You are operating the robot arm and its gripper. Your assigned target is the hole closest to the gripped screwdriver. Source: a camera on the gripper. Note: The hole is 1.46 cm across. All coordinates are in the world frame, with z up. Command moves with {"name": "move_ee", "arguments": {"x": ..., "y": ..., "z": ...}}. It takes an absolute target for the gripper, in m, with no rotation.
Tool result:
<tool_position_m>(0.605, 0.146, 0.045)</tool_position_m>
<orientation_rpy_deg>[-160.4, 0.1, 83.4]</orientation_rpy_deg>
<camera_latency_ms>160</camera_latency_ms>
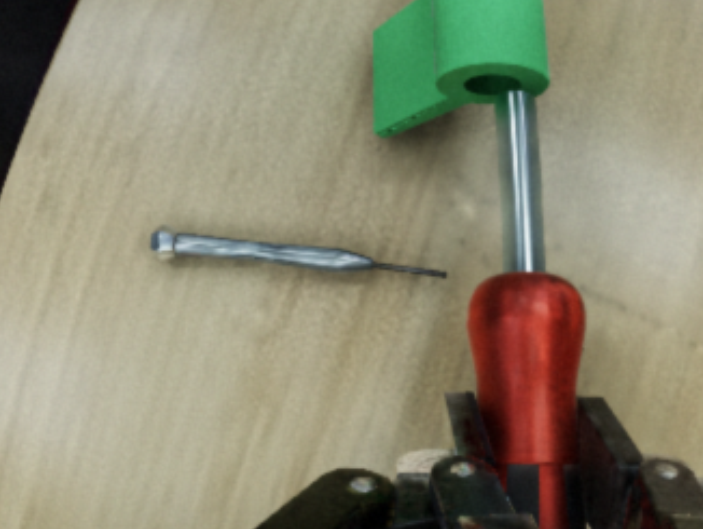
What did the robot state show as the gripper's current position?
(0.605, 0.146, 0.045)
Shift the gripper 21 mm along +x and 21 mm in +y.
{"name": "move_ee", "arguments": {"x": 0.626, "y": 0.167, "z": 0.045}}
